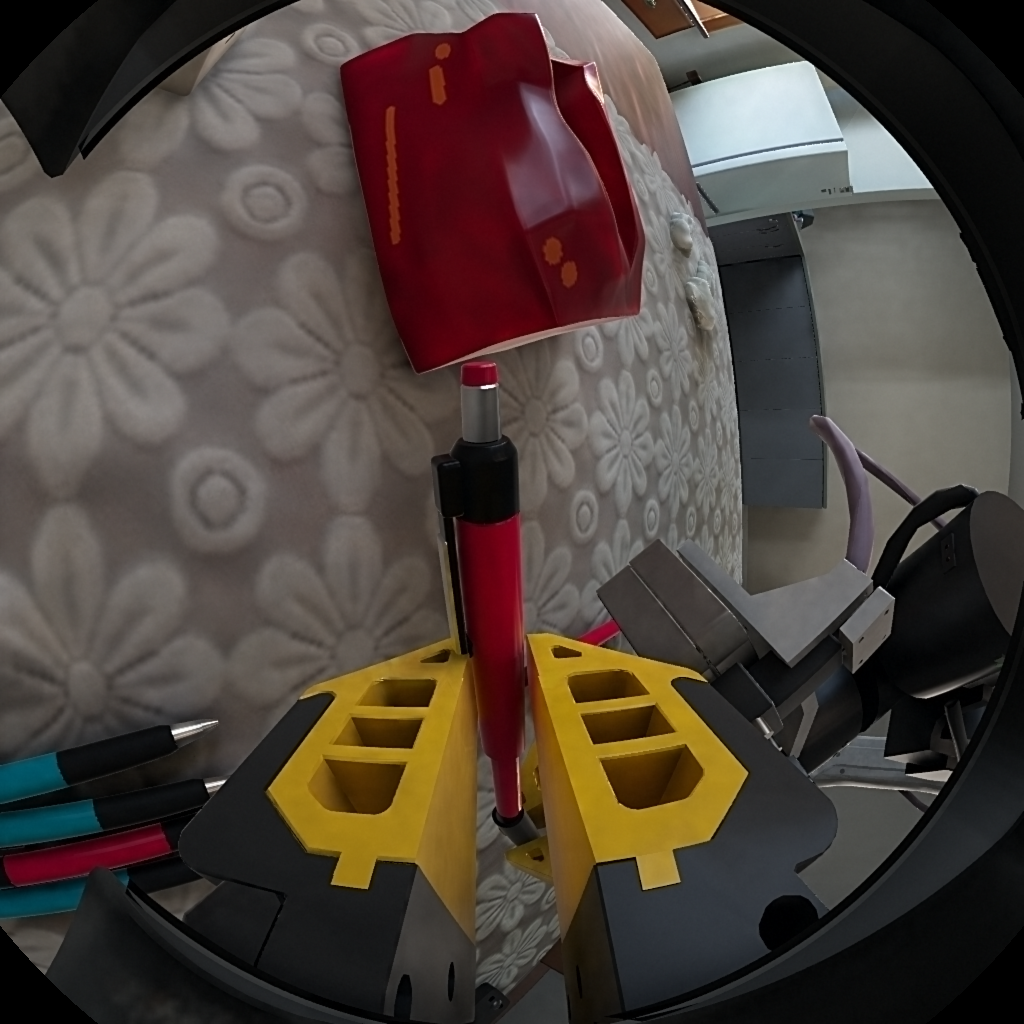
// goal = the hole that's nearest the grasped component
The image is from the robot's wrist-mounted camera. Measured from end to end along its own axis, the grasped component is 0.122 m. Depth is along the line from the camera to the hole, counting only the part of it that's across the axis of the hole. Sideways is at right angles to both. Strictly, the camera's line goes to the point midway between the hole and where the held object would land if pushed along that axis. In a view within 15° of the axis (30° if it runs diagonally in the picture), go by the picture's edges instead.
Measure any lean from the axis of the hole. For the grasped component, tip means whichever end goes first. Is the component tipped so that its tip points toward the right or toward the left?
Its tip points toward the left.
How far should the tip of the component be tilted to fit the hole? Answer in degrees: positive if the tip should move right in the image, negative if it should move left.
+13°
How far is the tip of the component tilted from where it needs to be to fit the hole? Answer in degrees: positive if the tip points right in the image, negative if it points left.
-13°
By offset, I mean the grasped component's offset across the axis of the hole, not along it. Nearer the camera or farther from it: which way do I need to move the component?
Farther from it.
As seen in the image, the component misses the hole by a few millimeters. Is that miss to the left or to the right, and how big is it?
To the right, 1.6 mm
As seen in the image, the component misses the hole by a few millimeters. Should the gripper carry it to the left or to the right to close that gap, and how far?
To the left, 1.6 mm
